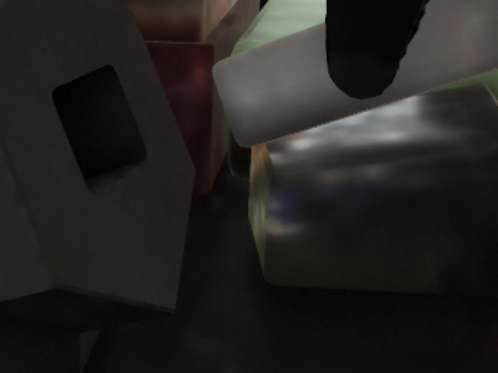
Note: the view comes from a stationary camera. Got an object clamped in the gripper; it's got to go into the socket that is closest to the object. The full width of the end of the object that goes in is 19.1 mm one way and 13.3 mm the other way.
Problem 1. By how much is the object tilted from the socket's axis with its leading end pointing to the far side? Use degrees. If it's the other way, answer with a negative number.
0
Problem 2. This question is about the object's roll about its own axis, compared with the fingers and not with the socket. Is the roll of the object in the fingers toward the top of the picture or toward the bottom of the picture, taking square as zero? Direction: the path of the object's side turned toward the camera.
up
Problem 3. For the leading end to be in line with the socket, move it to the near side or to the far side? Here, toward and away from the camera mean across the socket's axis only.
near side
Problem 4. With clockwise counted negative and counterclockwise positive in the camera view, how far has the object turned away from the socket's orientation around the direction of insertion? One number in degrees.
-10°
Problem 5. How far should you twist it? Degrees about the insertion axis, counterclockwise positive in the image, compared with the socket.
+10
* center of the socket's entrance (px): [102, 126]
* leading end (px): [237, 105]
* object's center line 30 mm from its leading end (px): [433, 38]
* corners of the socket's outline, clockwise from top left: [48, 90], [112, 62], [149, 157], [91, 199]
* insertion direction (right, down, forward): [-0.80, 0.32, 0.52]
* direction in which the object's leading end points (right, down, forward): [-0.79, 0.33, 0.52]
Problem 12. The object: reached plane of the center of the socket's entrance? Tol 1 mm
no
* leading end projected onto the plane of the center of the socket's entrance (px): [126, 141]
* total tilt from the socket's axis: 1°
